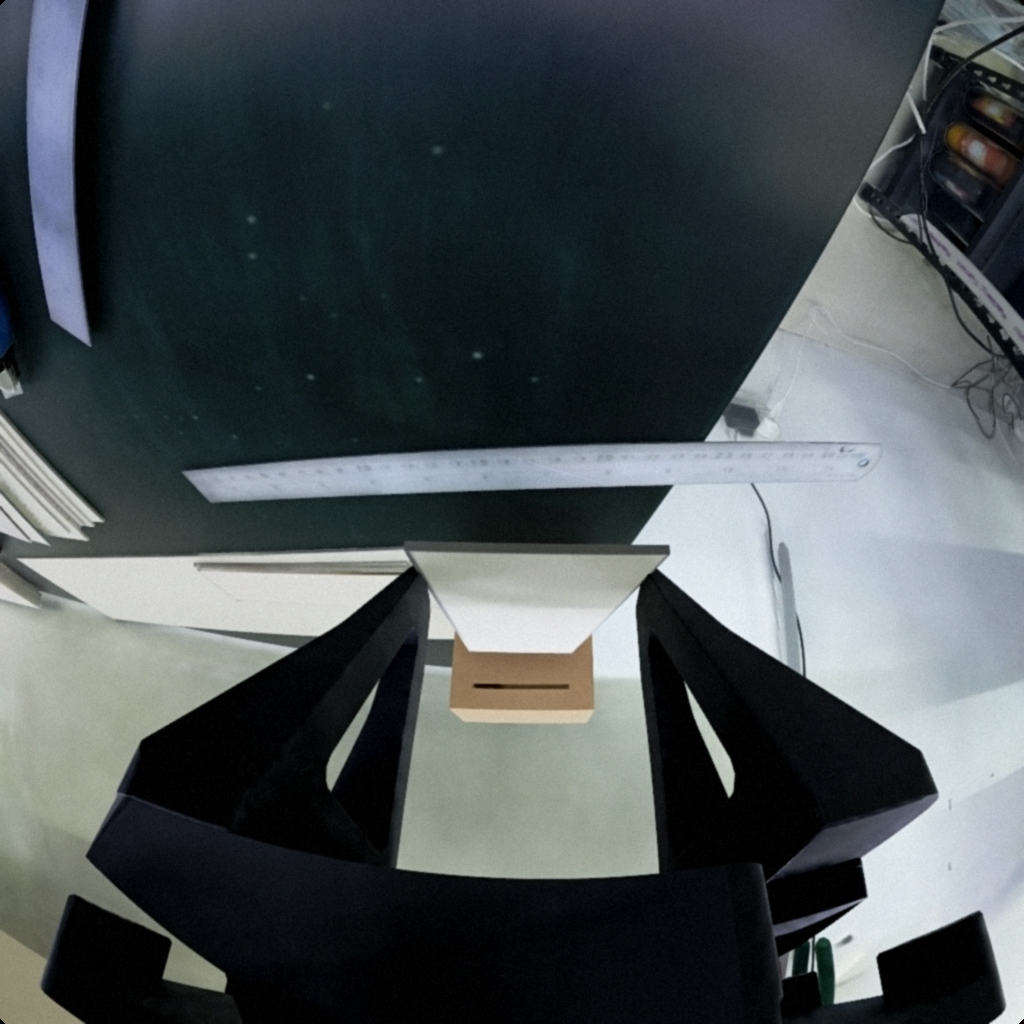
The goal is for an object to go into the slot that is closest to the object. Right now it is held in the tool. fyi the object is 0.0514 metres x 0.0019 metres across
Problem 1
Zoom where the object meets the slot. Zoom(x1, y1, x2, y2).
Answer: zoom(280, 400, 720, 840)
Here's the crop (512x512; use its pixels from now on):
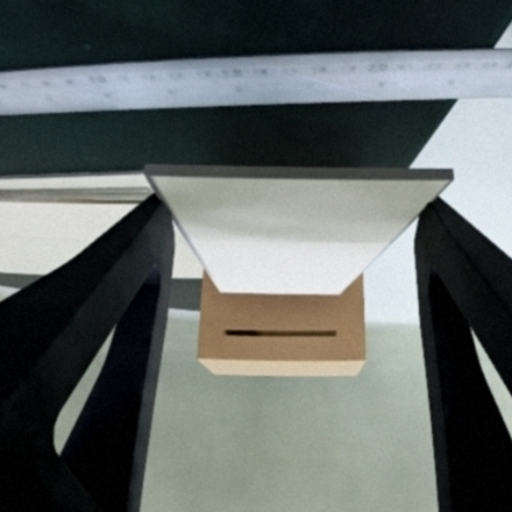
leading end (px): x=280, y=291
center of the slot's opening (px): x=279, y=333
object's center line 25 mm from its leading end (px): x=281, y=284
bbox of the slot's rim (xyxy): [223, 329, 336, 336]
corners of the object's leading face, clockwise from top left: x=220, y=288, x=339, y=290, x=339, y=294, x=220, y=292
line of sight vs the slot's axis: 12.1°
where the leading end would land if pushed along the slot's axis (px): x=282, y=306
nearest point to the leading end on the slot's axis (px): x=277, y=321
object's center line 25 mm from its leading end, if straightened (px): x=277, y=274
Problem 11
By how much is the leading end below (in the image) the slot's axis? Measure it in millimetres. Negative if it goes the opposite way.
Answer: -13.4
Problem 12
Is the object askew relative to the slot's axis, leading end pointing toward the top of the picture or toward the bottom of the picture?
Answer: up
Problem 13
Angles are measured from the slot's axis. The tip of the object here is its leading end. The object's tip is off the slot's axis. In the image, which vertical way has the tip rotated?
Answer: Up
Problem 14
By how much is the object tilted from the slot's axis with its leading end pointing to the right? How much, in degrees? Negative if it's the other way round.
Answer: -3.8
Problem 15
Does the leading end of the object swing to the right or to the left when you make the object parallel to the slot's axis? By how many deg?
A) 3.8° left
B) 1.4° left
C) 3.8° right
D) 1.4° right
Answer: C
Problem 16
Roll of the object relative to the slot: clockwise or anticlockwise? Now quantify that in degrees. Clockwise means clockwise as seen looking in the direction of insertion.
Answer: 0.0°
